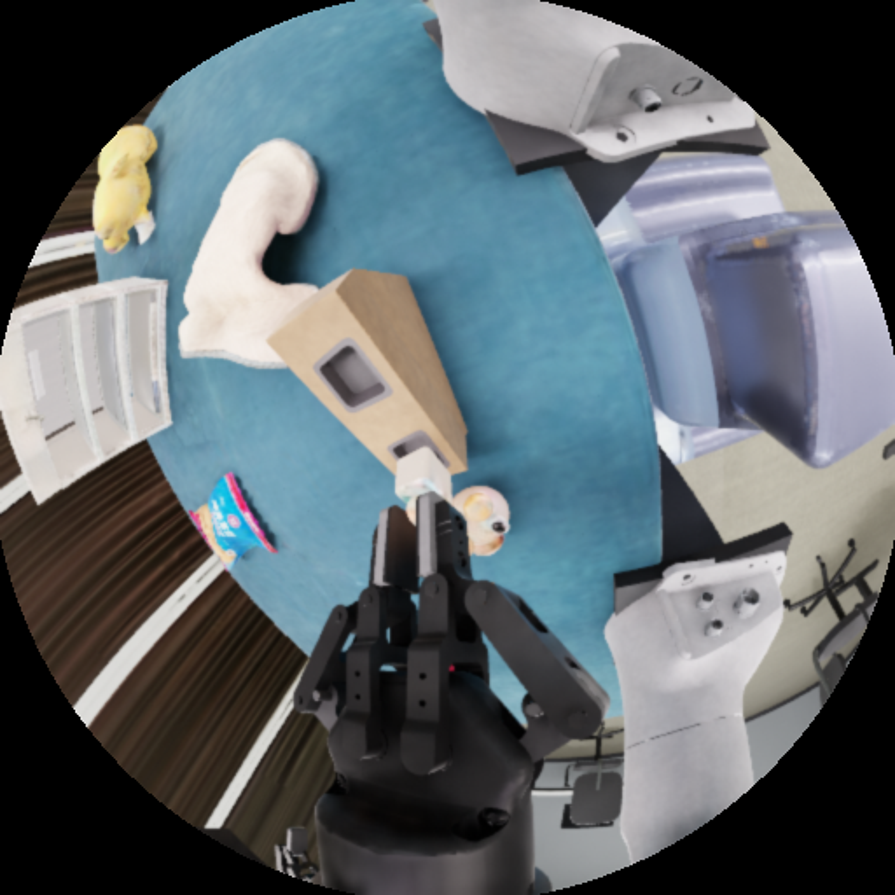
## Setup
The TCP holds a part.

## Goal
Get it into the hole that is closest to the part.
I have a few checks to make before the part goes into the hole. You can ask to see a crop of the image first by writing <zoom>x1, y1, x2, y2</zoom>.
<zoom>340, 300, 520, 480</zoom>
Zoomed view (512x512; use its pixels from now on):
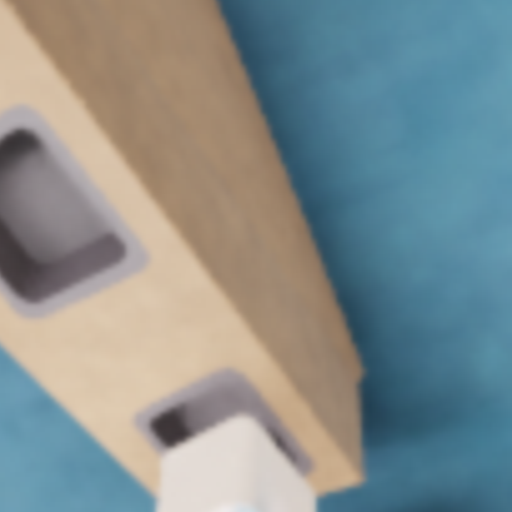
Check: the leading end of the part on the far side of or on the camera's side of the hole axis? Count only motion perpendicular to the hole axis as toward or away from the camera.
Camera's side
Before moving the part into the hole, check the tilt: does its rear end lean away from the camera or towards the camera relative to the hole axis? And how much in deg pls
Towards, 1 degree
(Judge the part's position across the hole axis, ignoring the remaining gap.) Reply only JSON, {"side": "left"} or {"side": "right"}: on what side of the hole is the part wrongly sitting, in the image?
{"side": "right"}
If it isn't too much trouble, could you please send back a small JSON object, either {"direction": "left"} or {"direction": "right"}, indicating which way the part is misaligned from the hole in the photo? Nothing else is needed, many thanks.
{"direction": "right"}
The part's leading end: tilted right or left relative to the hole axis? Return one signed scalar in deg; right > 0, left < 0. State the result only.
0
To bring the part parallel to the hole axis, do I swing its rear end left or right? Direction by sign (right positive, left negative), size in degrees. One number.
0
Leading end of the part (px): (236, 472)
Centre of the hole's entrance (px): (219, 442)
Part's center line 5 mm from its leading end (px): (235, 495)
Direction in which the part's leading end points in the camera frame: [-0.02, -0.75, 0.67]
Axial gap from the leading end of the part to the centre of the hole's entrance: 21.9 mm
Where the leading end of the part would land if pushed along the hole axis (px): (241, 384)
